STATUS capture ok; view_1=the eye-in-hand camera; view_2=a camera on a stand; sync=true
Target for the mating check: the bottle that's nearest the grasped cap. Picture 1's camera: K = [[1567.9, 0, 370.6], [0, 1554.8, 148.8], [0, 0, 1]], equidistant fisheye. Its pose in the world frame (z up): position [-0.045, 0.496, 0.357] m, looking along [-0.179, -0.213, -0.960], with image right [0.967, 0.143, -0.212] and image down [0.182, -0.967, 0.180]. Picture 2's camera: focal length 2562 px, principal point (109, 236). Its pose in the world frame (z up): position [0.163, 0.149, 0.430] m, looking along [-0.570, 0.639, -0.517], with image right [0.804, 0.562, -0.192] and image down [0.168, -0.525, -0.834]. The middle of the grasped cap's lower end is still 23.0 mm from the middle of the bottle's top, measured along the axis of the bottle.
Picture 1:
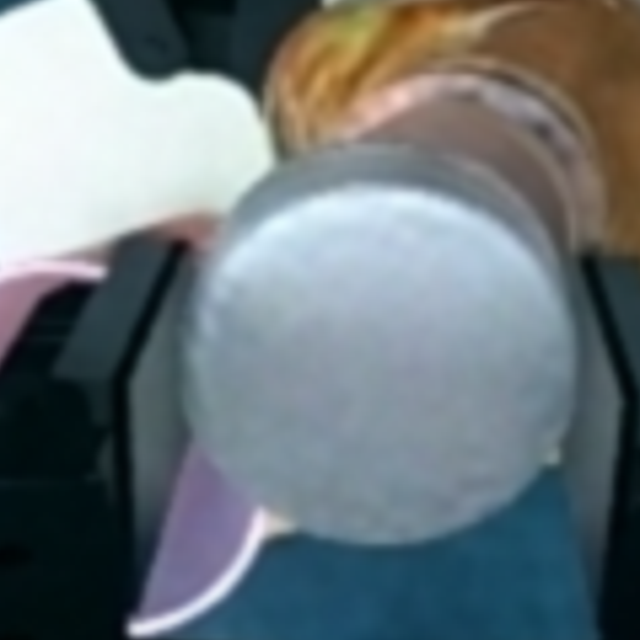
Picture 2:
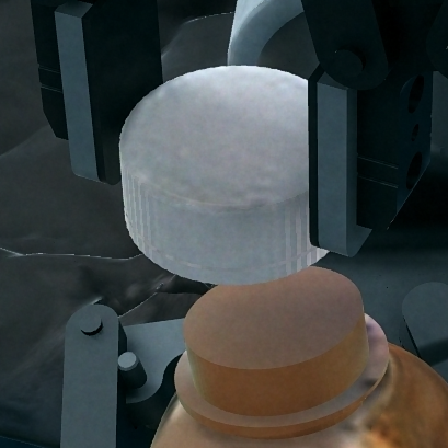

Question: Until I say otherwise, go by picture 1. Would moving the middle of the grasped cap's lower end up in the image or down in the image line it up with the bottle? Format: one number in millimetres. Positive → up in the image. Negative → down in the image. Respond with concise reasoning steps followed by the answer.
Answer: Leading end at (381, 310), bottle at (437, 245)
Gap along the axis ≈ 23.0 mm
Pushed straight on, it lands at (421, 257)
Its miss has a component of 12.1 px down in the image
Scale that way ≈ 8.08 px/mm
Offset = 12.1 / 8.08 = 1.5 mm
So: 1.5
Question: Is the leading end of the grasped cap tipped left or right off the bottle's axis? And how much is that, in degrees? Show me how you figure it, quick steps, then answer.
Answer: Leading end at (381, 310)
10 mm back along its center line: (379, 348)
If it were straight, that would be at (360, 338)
The difference has a component of 18.6 px right
At about 9.89 px/mm, that's 18.6 / 9.89 = 1.9 mm
Its rear end leans asin(1.9 / 10) = 11° that way, so its leading end points left
So: Left, 11 degrees
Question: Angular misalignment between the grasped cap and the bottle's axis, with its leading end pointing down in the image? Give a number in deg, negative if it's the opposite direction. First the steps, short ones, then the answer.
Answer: Leading end at (381, 310)
10 mm back along its center line: (379, 348)
If it were straight, that would be at (360, 338)
The difference has a component of 9.7 px down in the image
At about 9.51 px/mm, that's 9.7 / 9.51 = 1.0 mm
Its rear end leans asin(1.0 / 10) = 6° that way, so its leading end points up in the image
So: -6
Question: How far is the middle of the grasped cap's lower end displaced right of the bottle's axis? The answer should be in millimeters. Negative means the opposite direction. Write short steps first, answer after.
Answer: Leading end at (381, 310), bottle at (437, 245)
Gap along the axis ≈ 23.0 mm
Pushed straight on, it lands at (421, 257)
Its miss has a component of 16.2 px left
Scale that way ≈ 8.3 px/mm
Offset = 16.2 / 8.3 = 2.0 mm
So: -2.0
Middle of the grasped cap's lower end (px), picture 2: (237, 209)
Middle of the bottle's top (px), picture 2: (272, 315)
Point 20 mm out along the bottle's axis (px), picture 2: (254, 220)
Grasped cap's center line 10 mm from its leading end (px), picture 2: (235, 164)
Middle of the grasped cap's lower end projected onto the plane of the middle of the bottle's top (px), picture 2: (259, 319)
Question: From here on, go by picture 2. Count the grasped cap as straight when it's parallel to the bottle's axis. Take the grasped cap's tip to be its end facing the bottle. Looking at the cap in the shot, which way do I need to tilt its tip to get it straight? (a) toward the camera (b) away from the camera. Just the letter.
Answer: a
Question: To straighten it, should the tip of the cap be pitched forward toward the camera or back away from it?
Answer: The tip should be pitched forward toward the camera.
